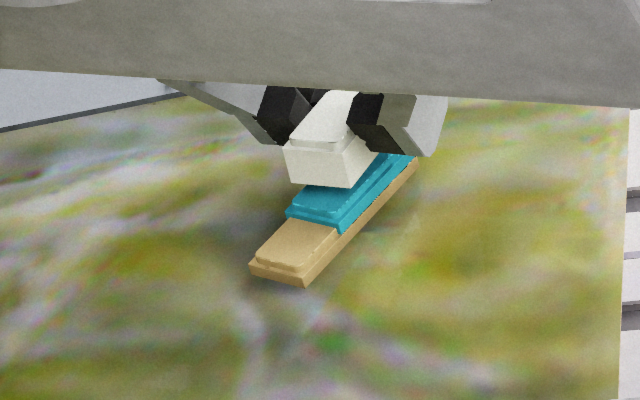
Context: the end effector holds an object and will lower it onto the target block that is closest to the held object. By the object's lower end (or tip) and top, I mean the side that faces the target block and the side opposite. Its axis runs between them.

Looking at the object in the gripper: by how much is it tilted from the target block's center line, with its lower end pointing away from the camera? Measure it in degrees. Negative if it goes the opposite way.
-3
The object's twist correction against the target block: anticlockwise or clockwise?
The twist correction is clockwise.
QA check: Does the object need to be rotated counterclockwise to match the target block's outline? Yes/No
No
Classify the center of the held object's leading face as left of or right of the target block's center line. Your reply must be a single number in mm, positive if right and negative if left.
-0.1
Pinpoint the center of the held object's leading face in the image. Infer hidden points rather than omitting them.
[343, 157]
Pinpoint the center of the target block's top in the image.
[347, 170]
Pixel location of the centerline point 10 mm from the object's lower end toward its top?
[334, 121]
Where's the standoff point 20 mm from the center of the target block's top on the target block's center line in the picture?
[327, 100]
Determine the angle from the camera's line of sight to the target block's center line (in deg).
56
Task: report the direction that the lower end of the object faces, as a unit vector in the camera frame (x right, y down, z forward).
[0.21, 0.83, 0.52]
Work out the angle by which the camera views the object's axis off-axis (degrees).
59
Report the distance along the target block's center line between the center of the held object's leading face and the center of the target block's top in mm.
3.8 mm
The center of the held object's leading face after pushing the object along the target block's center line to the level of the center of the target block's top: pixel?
[347, 170]
